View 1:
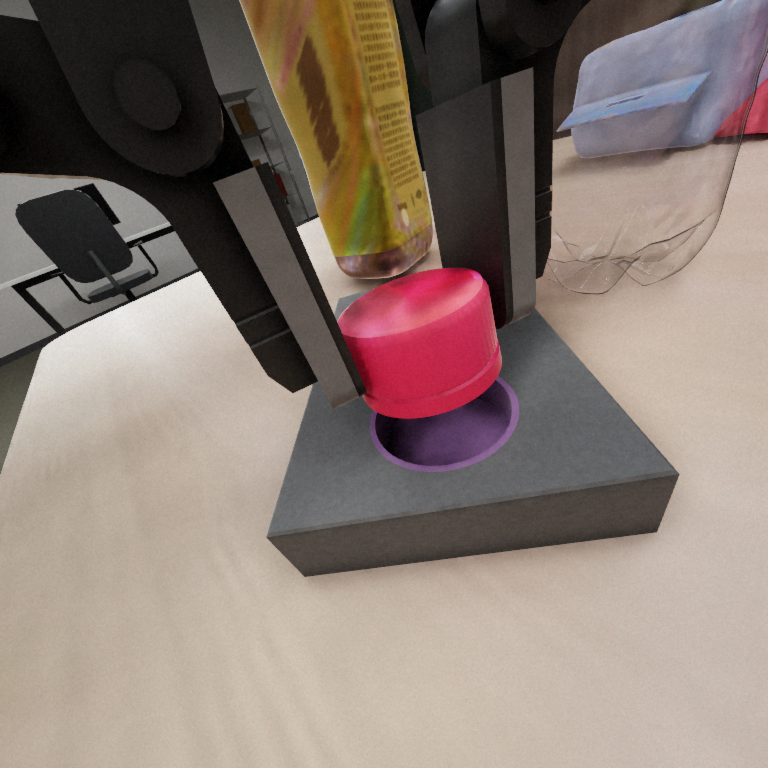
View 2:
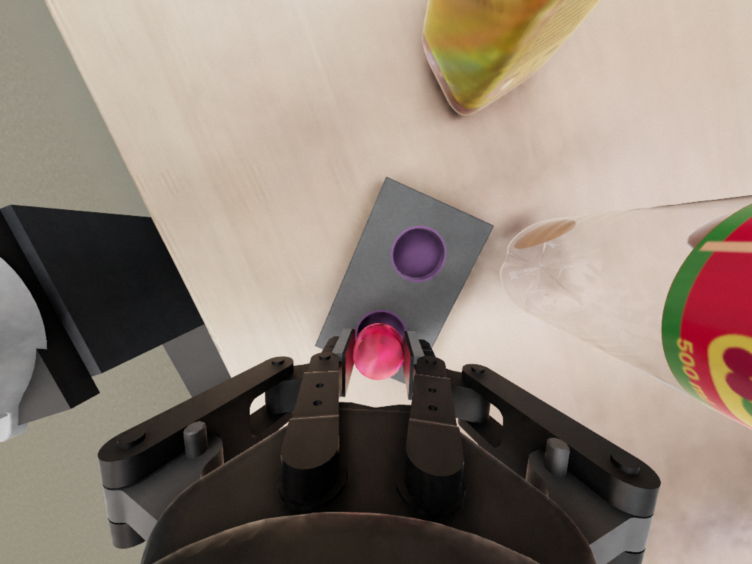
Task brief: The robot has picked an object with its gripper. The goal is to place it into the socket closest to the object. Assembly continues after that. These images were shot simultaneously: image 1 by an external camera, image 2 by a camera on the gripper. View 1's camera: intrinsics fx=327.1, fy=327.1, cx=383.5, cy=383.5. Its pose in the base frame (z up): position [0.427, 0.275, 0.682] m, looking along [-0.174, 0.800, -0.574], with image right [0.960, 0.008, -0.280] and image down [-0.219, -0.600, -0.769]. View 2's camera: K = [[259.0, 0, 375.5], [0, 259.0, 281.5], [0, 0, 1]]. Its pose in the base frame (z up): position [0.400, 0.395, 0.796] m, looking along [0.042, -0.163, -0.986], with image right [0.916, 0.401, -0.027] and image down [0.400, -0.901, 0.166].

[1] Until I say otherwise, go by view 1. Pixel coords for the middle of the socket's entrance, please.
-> (439, 409)
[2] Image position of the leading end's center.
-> (428, 370)
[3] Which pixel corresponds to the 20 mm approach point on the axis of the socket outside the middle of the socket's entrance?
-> (421, 340)
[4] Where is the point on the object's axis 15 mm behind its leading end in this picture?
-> (409, 305)
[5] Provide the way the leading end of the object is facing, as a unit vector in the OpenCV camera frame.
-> [0.31, 0.79, 0.53]
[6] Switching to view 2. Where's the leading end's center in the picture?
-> (379, 346)
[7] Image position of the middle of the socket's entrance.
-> (380, 335)
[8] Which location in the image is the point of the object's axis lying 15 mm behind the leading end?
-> (378, 355)
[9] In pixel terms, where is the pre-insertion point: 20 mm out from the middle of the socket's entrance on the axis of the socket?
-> (380, 347)
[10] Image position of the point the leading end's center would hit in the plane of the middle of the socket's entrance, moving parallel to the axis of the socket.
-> (379, 338)
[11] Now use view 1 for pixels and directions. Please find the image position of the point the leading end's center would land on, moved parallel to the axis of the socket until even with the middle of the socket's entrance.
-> (439, 415)
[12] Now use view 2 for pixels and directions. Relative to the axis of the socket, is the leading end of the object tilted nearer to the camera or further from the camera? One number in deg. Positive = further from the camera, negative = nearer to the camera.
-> +3
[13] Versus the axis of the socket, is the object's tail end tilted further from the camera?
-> No
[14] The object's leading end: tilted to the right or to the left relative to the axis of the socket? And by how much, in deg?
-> Right, 1°
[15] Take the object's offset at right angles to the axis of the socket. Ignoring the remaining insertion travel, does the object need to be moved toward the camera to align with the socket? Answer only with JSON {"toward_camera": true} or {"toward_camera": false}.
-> {"toward_camera": true}
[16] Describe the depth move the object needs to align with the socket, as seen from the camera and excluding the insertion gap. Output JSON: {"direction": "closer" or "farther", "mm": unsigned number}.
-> {"direction": "closer", "mm": 2.0}
